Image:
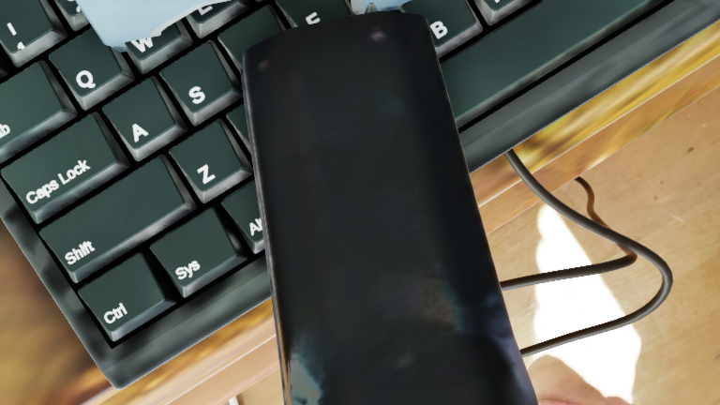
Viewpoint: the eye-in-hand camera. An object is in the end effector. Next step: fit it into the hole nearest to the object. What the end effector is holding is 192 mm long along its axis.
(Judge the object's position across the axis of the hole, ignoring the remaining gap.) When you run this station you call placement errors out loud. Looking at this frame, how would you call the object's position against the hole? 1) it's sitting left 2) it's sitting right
2

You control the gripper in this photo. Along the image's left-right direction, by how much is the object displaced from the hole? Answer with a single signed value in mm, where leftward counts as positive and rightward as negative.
-20 mm

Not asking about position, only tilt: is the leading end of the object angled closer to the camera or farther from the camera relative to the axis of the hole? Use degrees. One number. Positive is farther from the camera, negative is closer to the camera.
-3

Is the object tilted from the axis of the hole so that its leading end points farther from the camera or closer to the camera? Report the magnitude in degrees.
3 degrees closer

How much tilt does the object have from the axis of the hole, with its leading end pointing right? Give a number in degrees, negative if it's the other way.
-1

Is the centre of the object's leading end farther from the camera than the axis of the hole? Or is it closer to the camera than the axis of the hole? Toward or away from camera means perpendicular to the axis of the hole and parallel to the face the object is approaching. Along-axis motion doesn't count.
Closer

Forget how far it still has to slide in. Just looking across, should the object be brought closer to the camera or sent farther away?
farther away

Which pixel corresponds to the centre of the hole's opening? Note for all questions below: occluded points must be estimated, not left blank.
x=251, y=22

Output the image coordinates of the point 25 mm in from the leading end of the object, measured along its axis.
x=343, y=111

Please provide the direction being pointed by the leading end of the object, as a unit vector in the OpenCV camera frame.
[-0.16, -0.89, 0.44]

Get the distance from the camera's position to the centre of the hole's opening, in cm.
20.1 cm

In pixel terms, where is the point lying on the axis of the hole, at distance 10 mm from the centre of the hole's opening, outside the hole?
x=253, y=49

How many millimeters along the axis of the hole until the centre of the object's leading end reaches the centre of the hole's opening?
13 mm

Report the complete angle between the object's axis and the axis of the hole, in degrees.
3
